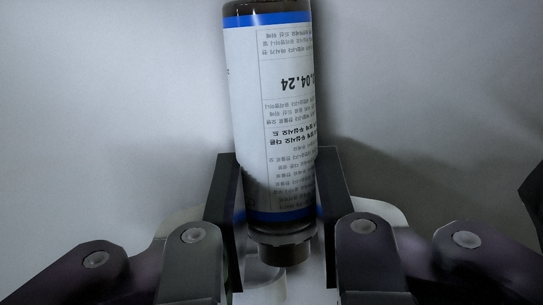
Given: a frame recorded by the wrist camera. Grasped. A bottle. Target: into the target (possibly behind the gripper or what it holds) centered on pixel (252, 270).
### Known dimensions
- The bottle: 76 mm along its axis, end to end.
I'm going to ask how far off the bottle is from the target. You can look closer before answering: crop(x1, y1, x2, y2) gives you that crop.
crop(150, 55, 400, 305)
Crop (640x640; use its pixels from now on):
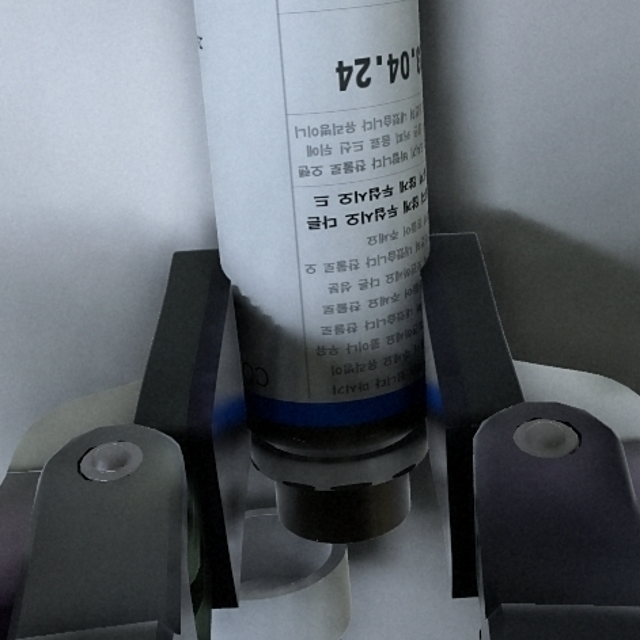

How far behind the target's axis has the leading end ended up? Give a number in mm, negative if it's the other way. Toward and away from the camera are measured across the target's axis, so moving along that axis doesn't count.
-2.4

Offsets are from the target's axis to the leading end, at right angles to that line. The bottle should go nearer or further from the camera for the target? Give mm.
Further, 2.4 mm.

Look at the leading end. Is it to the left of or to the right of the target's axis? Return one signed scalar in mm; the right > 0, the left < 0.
10.8

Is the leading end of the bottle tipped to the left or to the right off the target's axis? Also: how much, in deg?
1.5° left
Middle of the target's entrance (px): [261, 550]
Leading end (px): [344, 509]
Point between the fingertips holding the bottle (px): [331, 315]
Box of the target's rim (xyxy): [191, 514, 331, 591]
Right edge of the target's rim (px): [332, 541]
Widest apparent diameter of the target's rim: 142 px
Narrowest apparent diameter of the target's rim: 75 px
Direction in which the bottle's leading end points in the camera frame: [0.08, 0.96, 0.28]
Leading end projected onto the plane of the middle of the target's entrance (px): [348, 549]
